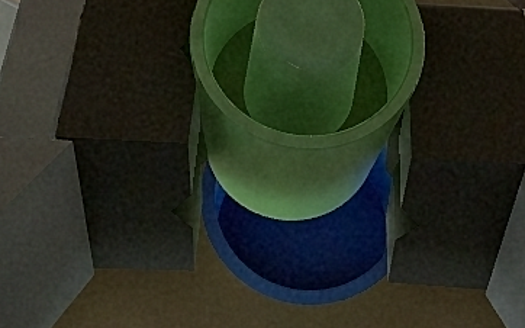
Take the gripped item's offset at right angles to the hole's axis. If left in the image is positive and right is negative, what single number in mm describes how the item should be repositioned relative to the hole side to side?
-3 mm
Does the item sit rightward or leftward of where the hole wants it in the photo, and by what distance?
Leftward, 3 mm
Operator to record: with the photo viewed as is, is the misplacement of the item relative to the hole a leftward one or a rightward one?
Leftward
